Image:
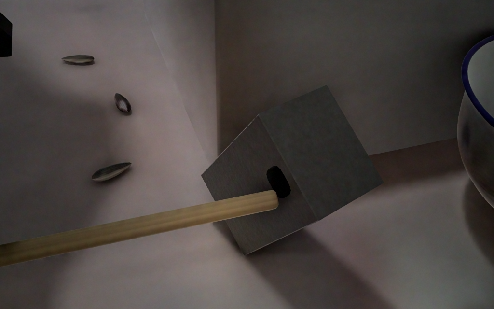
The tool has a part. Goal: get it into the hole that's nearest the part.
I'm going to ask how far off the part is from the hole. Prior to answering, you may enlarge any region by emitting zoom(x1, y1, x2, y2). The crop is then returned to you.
zoom(200, 140, 310, 250)
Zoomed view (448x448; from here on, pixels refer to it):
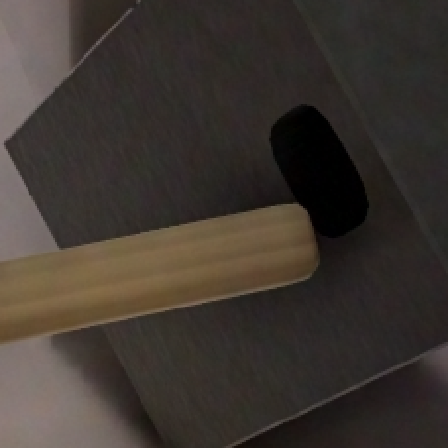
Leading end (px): [312, 239]
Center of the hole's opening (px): [318, 171]
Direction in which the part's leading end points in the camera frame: [0.96, -0.18, 0.20]
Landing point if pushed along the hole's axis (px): [331, 229]
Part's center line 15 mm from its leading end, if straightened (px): [177, 310]
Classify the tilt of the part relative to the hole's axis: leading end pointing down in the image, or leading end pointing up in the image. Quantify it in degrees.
Down, 15°
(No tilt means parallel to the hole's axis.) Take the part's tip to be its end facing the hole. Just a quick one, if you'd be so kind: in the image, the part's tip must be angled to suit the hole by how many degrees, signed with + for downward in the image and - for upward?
-15°
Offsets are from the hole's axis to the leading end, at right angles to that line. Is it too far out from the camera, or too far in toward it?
Too far out from the camera, 2.6 mm.
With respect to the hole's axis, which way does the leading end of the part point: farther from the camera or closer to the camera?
Closer
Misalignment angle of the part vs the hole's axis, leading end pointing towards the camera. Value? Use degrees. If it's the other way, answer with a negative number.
15
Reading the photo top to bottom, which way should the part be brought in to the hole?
Toward the top
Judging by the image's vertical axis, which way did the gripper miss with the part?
Down
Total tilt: 22°
